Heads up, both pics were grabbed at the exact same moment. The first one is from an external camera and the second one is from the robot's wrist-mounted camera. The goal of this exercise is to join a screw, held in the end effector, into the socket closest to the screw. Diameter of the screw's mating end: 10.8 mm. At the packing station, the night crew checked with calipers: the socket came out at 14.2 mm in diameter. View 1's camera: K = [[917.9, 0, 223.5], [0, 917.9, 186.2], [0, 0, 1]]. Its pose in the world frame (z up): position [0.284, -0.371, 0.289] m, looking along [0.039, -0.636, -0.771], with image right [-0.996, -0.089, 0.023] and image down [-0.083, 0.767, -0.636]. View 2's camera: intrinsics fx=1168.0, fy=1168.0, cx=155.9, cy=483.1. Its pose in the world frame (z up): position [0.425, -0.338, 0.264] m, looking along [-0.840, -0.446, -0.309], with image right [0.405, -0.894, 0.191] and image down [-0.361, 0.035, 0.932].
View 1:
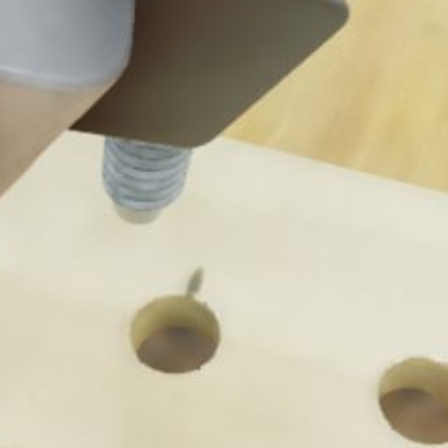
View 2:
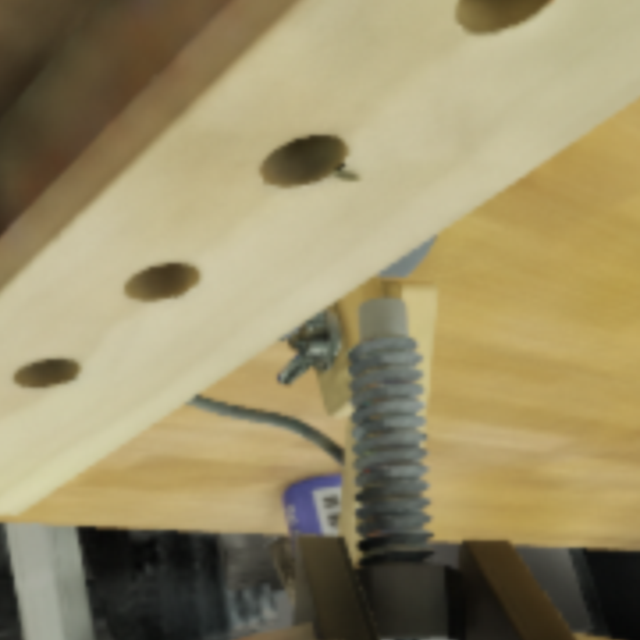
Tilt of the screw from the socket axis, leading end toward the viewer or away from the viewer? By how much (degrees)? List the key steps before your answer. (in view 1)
If it were straight, the screw would be seen about 39° from end-on
It's seen about 30° from end-on
Its rear end leans 39 - 30 = 9° toward the viewer, so its leading end points away from the viewer
So: 9 deg away
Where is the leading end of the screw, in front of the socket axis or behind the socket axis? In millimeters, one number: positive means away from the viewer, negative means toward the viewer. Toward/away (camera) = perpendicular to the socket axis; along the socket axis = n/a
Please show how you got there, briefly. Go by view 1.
View 1: leading end at (138, 203), socket at (175, 332)
View 2: leading end at (382, 304), socket at (304, 163)
Let g be the gap along the axis, d the offset away from view 1's camera, and s the offset to the right in view 1
s ≈ -4.4 mm
In view 1 it looks 17.8 mm out along the axis: 0.51 g + 0.86 d + 0.03 s = 17.8
In view 2 it looks 23.4 mm out along the axis: 0.86 g + 0.25 d + 0.45 s = 23.4
Solving: g = 28.3 mm, d = 4.0 mm
So: 4.0
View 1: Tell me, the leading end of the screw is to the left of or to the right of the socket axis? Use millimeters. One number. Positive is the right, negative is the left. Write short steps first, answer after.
Leading end at (138, 203), socket at (175, 332)
Gap along the axis ≈ 28.5 mm
Pushed straight in, it lands at (146, 313)
Its miss has a component of 27.5 px to the left
Scale that way ≈ 6.25 px/mm
Offset = 27.5 / 6.25 = 4.4 mm
So: -4.4
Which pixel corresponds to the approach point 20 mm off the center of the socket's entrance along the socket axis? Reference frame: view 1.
(172, 260)
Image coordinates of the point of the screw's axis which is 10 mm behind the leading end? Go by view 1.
(145, 164)
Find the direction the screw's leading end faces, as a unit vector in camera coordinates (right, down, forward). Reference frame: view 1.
[-0.17, 0.51, 0.84]
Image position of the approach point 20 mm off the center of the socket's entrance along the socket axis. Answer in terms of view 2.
(333, 271)
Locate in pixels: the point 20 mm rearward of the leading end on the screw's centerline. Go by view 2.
(388, 432)
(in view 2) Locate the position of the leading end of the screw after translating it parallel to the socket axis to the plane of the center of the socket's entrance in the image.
(337, 146)
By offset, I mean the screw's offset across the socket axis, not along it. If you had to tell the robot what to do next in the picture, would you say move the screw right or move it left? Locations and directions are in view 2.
I'd say move it left.
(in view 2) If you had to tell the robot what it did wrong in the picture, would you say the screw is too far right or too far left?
I'd say it's too far right.
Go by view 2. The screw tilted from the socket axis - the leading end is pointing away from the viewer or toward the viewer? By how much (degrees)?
2 deg toward
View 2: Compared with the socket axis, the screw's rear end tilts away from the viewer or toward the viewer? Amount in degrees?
2 deg away
